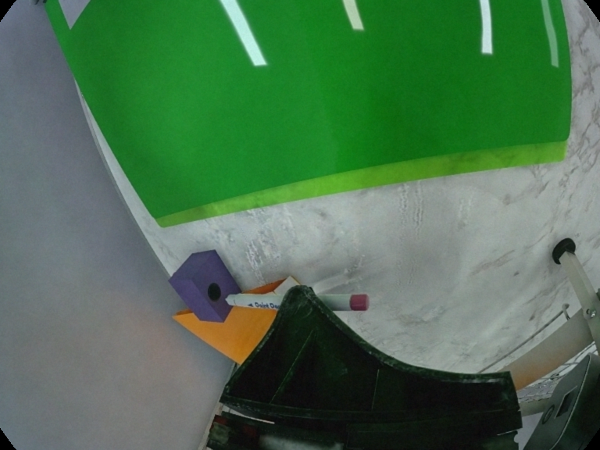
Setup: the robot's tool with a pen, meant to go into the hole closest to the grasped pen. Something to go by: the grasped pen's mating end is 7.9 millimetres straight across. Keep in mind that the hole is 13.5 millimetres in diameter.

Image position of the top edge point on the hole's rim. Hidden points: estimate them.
(214, 284)

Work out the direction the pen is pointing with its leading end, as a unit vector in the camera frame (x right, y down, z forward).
[-0.85, 0.14, 0.51]

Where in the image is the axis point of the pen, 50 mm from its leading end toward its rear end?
(278, 302)

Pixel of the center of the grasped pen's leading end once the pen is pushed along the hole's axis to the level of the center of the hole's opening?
(209, 299)

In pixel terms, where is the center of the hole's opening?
(214, 292)

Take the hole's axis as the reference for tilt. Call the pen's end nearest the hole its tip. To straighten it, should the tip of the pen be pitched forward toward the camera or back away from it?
The tip should be pitched forward toward the camera.

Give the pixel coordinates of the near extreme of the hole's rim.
(208, 292)

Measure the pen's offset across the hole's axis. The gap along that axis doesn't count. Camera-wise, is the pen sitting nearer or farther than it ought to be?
nearer

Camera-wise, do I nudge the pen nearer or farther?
farther

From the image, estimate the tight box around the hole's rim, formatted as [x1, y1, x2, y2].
[208, 284, 220, 300]

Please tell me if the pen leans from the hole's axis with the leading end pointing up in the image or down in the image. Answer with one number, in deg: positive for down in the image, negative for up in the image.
-3

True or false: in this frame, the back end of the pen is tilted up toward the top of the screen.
False

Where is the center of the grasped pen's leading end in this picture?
(226, 299)

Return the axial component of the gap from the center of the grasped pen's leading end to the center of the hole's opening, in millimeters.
18.8 mm

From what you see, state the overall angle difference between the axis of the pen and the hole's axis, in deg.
7 degrees

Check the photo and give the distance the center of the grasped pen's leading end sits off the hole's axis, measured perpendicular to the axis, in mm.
8.6 mm
